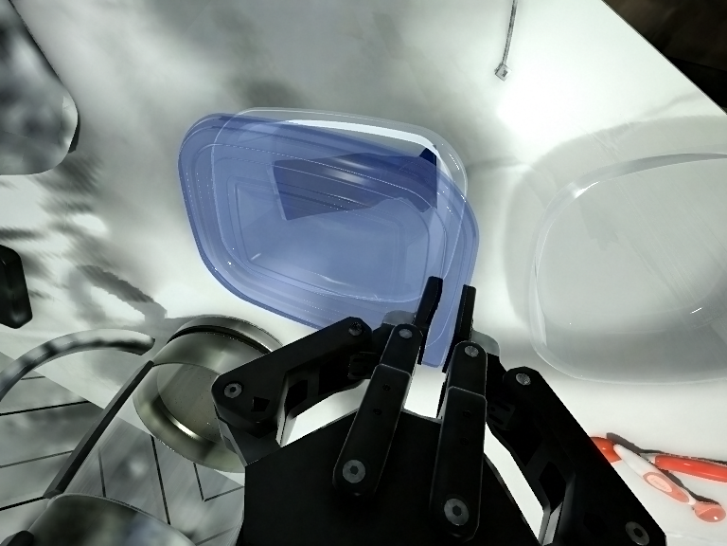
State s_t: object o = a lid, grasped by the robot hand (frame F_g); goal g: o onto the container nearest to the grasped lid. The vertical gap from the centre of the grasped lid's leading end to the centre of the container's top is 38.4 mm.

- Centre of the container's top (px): (330, 216)
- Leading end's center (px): (314, 244)
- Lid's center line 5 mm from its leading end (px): (309, 249)
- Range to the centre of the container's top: 24.2 cm
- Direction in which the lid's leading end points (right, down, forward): [0.38, -0.57, 0.73]
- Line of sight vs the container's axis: 27°
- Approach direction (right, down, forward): [0.19, -0.50, 0.85]
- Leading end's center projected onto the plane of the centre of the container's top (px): (332, 216)
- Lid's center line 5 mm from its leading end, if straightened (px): (311, 248)
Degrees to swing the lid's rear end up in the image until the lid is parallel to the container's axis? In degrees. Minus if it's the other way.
+7
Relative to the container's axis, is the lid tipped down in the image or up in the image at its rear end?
Down
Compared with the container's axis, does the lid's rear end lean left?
Yes
